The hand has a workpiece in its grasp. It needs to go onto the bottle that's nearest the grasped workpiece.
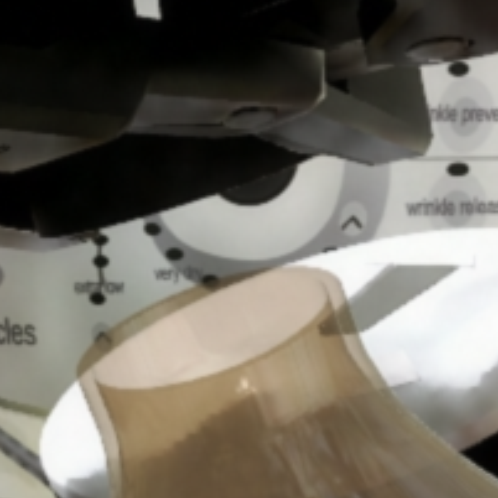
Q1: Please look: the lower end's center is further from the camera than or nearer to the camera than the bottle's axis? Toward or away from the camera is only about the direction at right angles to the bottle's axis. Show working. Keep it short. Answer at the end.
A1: Lower end at x=187, y=191, bottle at x=207, y=327
Gap along the axis ≈ 10.0 mm
Pushed straight on, it lands at x=219, y=283
Its miss has a component of 37.2 px further from the camera
Scale that way ≈ 3.48 px/mm
Offset = 37.2 / 3.48 = 10.7 mm
So: further
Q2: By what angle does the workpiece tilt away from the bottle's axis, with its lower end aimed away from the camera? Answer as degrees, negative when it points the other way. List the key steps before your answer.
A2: If it were straight, the workpiece would be seen about 74° from end-on
It's seen about 86° from end-on
Its upper end leans 86 - 74 = 12° further from the camera, so its lower end points nearer to the camera
So: -12
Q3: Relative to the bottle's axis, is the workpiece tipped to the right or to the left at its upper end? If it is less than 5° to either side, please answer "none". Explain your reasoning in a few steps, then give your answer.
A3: Lower end at x=187, y=191
10 mm back along its center line: x=156, y=91
If it were straight, that would be at x=155, y=95
The difference has a component of 2.9 px to the right
At about 10.51 px/mm, that's 2.9 / 10.51 = 0.3 mm
Its upper end leans asin(0.3 / 10) = 2° that way, so its lower end points to the left
So: none
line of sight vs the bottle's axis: 70°
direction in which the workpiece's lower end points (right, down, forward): [0.31, 0.94, 0.15]
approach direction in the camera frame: [0.33, 0.88, 0.35]
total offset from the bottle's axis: 11.0 mm
